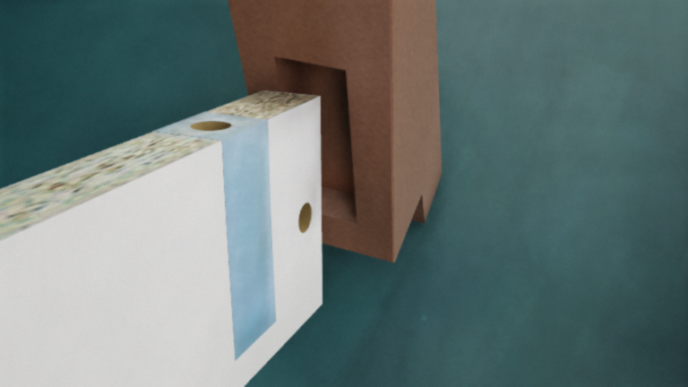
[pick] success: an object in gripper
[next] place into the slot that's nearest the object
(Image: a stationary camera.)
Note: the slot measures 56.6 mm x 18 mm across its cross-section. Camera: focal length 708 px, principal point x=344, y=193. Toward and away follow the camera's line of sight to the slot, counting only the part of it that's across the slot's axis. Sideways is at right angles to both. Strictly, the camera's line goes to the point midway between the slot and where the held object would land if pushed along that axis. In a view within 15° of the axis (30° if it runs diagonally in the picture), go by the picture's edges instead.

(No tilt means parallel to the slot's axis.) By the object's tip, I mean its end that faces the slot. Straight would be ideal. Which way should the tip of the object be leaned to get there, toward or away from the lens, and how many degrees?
Toward the lens, 24.8°
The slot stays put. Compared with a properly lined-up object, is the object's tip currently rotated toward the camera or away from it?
The tip is rotated 24.8° away from the camera.
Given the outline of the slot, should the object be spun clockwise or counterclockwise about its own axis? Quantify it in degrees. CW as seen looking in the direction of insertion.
clockwise, 8.0 degrees
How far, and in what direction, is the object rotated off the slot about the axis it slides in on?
8.0 degrees counterclockwise
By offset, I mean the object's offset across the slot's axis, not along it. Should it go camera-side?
Yes.
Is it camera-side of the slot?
No.
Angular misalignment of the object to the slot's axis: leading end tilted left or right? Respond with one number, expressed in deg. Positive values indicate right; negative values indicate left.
14.6
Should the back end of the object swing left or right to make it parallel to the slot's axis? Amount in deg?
right, 14.6 degrees
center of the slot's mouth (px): x=319, y=148
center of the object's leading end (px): x=294, y=200
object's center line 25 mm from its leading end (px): x=241, y=237
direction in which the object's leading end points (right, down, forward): [0.40, -0.31, 0.86]
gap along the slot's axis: 17.8 mm
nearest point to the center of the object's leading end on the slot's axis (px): x=292, y=198
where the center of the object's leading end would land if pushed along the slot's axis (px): x=320, y=151
